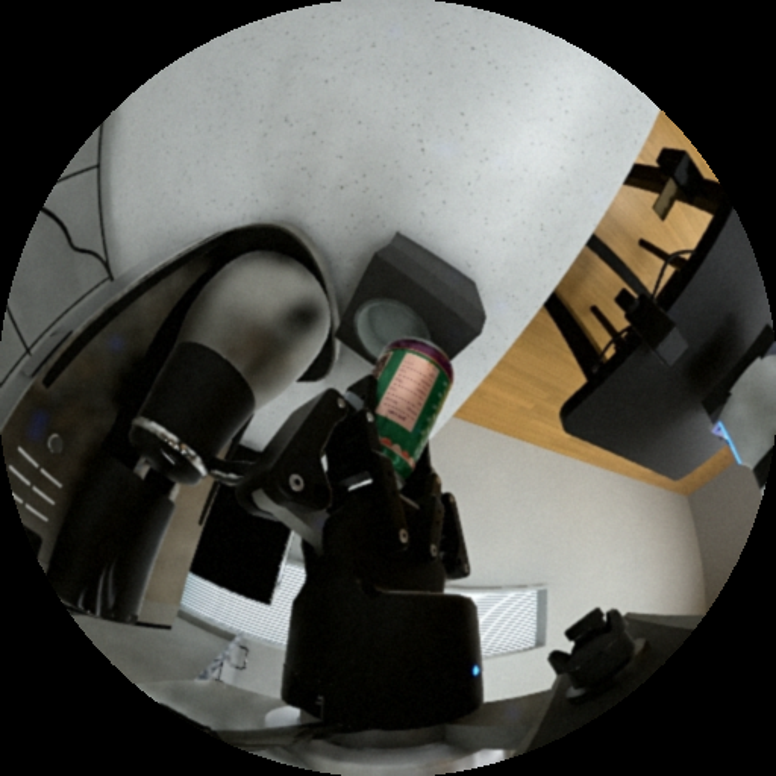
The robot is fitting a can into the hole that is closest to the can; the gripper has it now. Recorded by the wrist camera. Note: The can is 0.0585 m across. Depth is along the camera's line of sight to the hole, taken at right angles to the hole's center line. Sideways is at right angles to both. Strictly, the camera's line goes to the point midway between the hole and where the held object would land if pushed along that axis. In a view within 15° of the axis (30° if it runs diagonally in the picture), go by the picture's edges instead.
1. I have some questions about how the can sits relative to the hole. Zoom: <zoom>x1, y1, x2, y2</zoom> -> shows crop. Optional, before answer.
<zoom>320, 260, 540, 480</zoom>
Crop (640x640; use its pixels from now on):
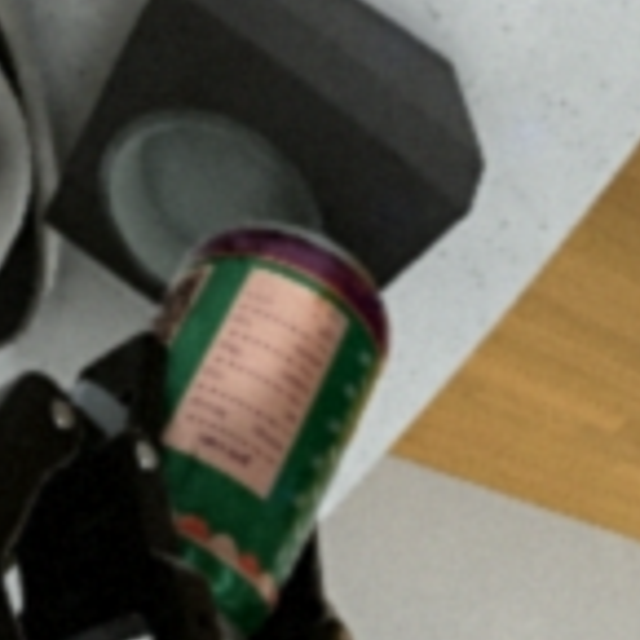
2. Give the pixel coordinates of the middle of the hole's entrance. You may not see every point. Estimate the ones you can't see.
(205, 220)
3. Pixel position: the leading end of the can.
(292, 295)
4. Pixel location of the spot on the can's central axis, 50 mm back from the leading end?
(214, 449)
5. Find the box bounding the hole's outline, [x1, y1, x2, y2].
[109, 121, 311, 307]
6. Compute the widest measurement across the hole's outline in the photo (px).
222 px
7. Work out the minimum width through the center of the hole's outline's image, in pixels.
162 px
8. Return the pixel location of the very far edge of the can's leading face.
(256, 339)
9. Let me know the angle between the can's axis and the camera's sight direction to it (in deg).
51.5°
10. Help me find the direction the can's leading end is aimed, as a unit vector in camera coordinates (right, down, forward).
[0.42, -0.75, 0.51]
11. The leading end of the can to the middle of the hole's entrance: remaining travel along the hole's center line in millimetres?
10.2 mm
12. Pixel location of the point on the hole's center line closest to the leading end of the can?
(189, 241)
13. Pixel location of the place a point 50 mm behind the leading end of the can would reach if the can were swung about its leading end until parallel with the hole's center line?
(214, 432)
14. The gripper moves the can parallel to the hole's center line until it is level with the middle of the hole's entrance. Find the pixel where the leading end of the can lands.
(305, 272)
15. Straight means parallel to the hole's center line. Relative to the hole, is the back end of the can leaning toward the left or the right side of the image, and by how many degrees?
Toward the right side, 3.2 degrees
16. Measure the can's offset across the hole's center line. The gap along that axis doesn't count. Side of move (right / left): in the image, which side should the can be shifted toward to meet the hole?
Left
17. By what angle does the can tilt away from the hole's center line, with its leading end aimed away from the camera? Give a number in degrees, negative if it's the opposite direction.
-7.1
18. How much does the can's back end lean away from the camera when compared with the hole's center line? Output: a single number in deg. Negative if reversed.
7.1
